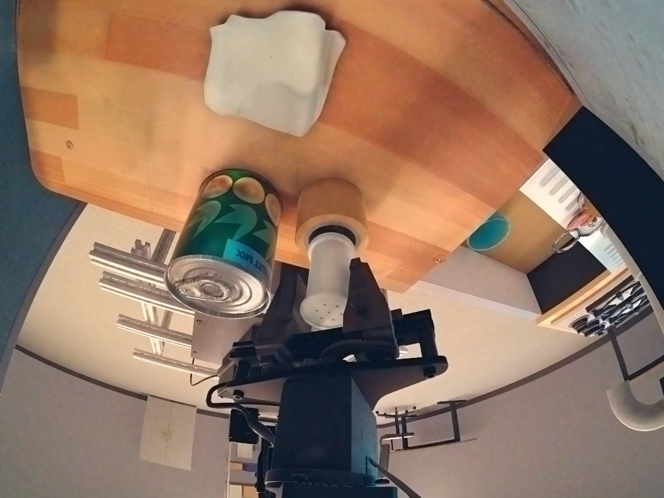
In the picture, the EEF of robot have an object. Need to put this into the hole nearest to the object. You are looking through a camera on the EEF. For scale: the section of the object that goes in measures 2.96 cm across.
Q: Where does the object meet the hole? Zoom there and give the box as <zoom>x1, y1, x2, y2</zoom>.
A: <zoom>270, 210, 420, 360</zoom>
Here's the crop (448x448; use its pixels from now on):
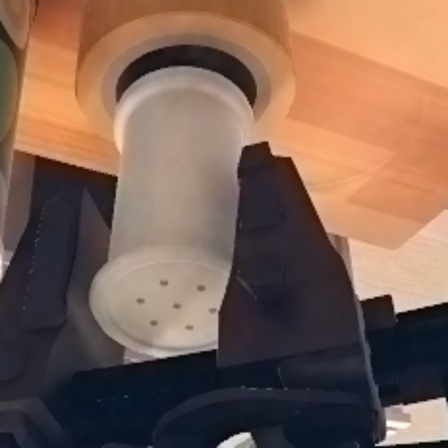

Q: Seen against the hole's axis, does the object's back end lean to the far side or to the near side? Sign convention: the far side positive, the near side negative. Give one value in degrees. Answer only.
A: -12

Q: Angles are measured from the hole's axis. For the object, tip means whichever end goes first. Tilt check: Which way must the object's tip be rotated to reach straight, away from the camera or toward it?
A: The tip must be rotated 12° toward the camera.

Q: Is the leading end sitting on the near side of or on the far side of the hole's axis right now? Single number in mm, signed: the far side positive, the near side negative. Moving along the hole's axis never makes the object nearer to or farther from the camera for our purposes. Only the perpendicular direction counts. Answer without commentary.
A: +2.3

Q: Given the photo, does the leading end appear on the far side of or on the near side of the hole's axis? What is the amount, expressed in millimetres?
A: 2.3 mm to the far side

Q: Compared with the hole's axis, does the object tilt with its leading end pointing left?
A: no
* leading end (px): (184, 121)
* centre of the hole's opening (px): (186, 94)
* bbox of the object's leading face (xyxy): [114, 64, 253, 173]
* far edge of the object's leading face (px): (184, 173)
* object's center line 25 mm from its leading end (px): (180, 203)
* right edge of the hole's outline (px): (256, 93)
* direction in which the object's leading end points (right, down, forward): [0.02, -0.62, 0.79]
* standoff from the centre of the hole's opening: 5.5 mm
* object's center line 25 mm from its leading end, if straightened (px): (186, 219)
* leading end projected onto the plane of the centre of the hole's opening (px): (183, 101)
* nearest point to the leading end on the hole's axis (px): (186, 114)
